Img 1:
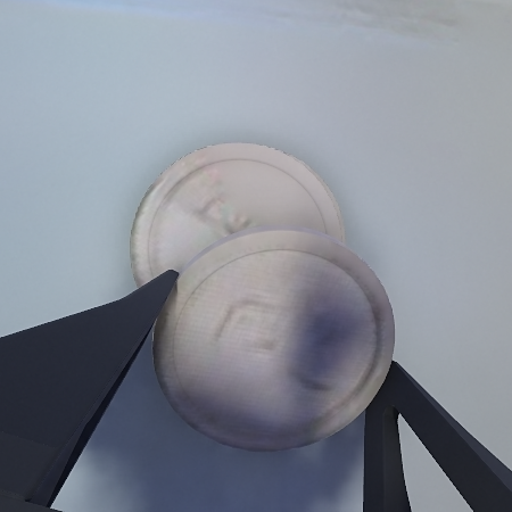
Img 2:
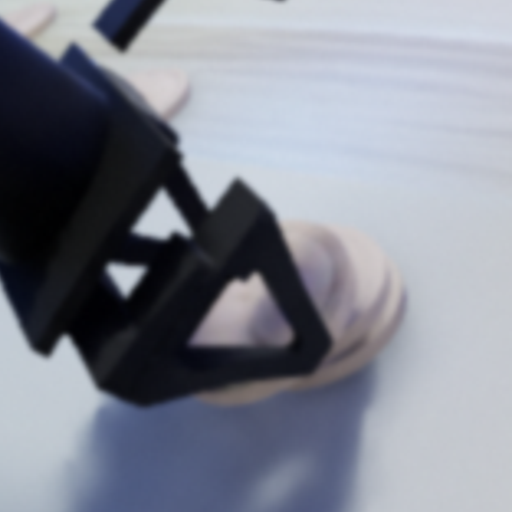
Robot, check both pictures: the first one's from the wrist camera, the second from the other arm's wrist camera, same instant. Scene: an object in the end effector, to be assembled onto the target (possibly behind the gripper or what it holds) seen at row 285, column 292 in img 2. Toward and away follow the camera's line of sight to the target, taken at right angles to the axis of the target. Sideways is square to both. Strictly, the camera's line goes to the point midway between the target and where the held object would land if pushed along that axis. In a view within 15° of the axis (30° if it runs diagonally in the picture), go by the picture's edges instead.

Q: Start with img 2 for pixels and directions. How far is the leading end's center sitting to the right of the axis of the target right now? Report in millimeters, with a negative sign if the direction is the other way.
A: -15.4

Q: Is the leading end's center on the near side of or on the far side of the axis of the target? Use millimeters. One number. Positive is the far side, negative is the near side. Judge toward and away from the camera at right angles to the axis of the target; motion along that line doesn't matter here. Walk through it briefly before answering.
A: Leading end at (261, 315), target at (292, 285)
Gap along the axis ≈ 13.8 mm
Pushed straight on, it lands at (273, 341)
Its miss has a component of 43.2 px to the near side
Scale that way ≈ 1.61 px/mm
Offset = 43.2 / 1.61 = 26.8 mm
Answer: -26.8

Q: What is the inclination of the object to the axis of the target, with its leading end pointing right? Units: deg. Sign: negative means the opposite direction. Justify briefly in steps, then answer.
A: Leading end at (261, 315)
10 mm back along its center line: (248, 298)
If it were straight, that would be at (252, 295)
The difference has a component of 4.5 px left
At about 2.74 px/mm, that's 4.5 / 2.74 = 1.6 mm
Its back end leans asin(1.6 / 10) = 9° that way, so its leading end points right
Answer: 9
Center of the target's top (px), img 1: (242, 249)
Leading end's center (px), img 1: (276, 336)
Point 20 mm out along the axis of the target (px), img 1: (246, 255)
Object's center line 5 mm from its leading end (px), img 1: (277, 344)
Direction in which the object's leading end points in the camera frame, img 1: [-0.13, -0.23, 0.97]
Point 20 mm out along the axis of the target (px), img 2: (276, 247)
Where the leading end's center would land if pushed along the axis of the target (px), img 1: (270, 324)
